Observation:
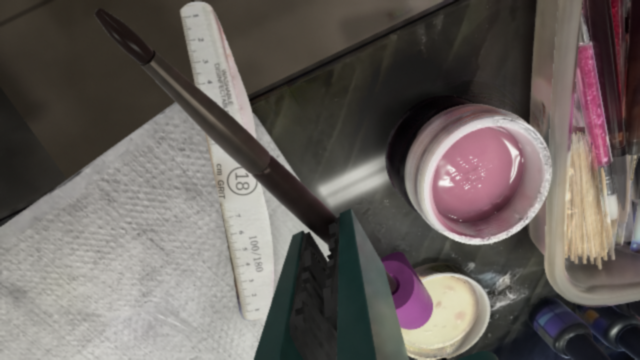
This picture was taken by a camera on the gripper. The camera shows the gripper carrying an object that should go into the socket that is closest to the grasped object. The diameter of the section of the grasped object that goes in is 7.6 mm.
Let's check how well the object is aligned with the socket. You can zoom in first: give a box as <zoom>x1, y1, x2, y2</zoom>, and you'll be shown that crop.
<zoom>370, 240, 470, 340</zoom>
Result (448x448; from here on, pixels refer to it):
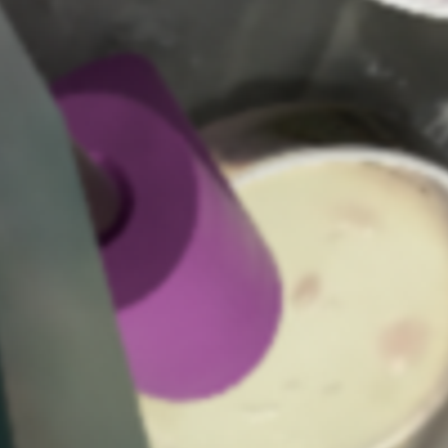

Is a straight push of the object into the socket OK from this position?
Not yet. Move the object 1.3 mm left and 1.4 mm up in the image. Then slide it straight in.

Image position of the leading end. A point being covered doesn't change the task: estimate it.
(93, 209)

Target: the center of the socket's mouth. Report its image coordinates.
(85, 201)

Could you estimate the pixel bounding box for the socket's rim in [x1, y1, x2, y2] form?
[36, 152, 134, 252]

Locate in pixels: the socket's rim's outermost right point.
(133, 194)

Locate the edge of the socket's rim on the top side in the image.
(80, 153)

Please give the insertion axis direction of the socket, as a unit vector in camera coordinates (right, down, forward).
[0.42, 0.49, 0.77]

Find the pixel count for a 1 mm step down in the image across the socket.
9.8

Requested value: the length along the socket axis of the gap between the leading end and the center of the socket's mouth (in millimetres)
1.5 mm
